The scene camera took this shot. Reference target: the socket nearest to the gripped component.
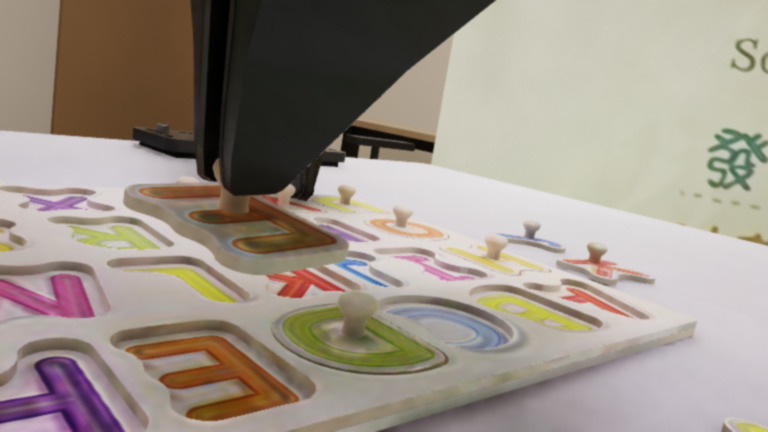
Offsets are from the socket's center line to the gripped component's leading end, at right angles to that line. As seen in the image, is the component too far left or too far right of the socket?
Too far right

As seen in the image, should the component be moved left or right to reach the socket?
Left

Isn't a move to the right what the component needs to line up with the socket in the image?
No

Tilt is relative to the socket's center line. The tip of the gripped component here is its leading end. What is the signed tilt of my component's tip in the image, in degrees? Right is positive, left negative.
-3°

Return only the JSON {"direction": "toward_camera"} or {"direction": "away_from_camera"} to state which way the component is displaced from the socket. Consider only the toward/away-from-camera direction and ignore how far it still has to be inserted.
{"direction": "toward_camera"}

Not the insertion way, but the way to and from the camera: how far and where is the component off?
1.5 mm too close to the camera

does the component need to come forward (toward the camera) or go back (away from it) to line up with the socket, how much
back, 1.5 mm

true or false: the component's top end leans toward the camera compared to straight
true

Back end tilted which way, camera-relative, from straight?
Toward the camera.

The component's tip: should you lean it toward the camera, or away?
toward

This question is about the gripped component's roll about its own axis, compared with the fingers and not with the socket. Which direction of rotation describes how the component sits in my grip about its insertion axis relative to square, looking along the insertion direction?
Counterclockwise

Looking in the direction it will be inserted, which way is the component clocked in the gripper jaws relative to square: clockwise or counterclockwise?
Counterclockwise

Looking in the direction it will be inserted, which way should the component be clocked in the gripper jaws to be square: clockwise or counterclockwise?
Clockwise

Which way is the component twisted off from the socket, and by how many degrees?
Counterclockwise, 9°

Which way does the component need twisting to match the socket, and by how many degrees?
Clockwise, 9°
